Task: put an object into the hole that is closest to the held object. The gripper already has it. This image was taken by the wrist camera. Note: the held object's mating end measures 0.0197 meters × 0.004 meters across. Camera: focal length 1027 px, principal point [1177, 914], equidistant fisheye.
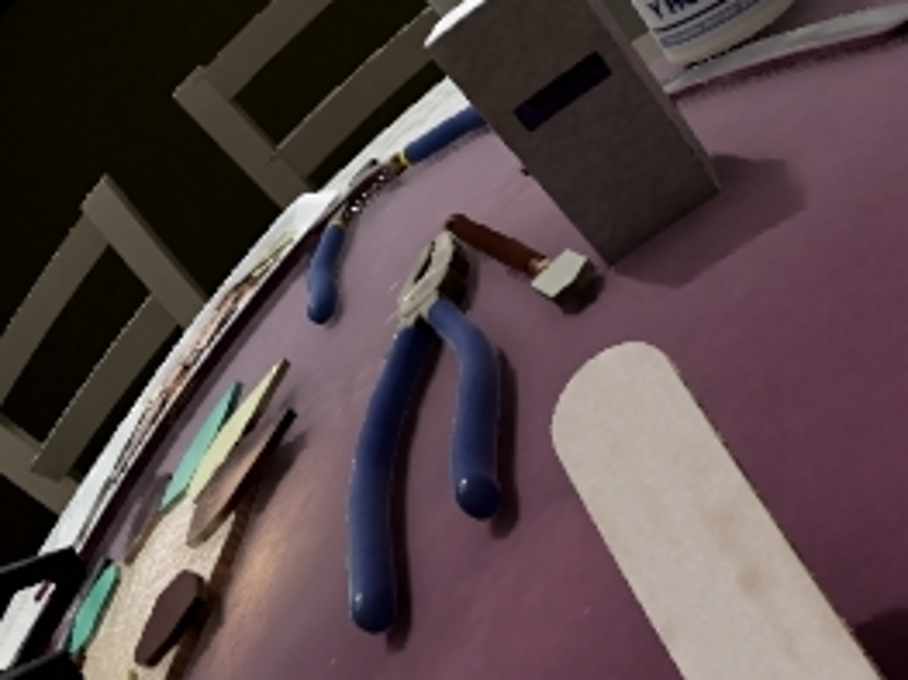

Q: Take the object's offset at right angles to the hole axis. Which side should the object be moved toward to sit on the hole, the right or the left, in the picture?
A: left
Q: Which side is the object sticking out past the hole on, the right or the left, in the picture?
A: right
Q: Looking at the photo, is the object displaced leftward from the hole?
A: No
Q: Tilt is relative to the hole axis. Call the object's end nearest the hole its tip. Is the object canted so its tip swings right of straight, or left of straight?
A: Left
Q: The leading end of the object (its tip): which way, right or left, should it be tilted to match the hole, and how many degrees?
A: Right, 18°
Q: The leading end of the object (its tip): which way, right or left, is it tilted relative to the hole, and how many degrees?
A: Left, 18°
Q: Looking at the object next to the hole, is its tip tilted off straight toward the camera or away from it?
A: Its tip is tilted off toward the camera.
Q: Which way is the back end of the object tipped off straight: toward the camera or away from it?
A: The back end is tipped away from the camera.
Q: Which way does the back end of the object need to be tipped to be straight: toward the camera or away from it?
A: The back end needs to be tipped toward the camera.
